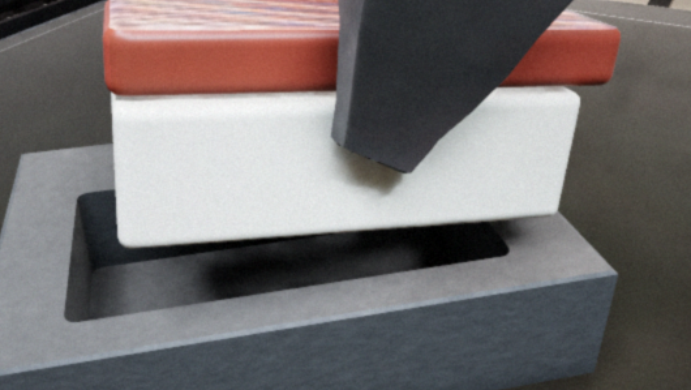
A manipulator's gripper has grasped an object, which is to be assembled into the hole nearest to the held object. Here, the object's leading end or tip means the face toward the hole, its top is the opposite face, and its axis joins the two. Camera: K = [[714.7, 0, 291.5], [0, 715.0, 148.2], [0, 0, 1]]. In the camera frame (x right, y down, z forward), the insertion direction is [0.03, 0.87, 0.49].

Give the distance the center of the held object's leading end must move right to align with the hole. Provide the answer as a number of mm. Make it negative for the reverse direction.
-8
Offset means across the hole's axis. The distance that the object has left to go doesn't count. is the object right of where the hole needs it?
yes
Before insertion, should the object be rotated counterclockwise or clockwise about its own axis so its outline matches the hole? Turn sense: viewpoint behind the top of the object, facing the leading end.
clockwise
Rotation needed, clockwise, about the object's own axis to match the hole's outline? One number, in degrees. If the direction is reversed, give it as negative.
2
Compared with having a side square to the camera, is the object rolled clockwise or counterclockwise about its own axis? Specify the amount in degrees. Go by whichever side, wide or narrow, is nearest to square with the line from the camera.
counterclockwise, 18°
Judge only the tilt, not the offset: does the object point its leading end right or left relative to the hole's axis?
left
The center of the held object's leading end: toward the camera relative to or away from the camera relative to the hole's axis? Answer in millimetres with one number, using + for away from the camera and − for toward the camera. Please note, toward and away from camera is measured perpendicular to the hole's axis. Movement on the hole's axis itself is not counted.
-2
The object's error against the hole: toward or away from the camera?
Toward
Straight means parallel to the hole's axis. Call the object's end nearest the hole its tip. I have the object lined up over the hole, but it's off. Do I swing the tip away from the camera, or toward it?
Away from the camera.
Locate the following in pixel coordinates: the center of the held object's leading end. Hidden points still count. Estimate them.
(325, 186)
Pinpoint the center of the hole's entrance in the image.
(278, 221)
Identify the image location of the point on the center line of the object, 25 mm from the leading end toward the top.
(335, 43)
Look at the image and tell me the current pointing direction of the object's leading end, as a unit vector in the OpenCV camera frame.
[-0.05, 0.92, 0.38]
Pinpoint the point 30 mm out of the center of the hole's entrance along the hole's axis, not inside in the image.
(272, 66)
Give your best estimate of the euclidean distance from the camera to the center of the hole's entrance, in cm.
12.9 cm
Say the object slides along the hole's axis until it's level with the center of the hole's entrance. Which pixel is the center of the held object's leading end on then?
(325, 228)
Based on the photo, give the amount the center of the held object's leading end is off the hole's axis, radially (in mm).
9 mm
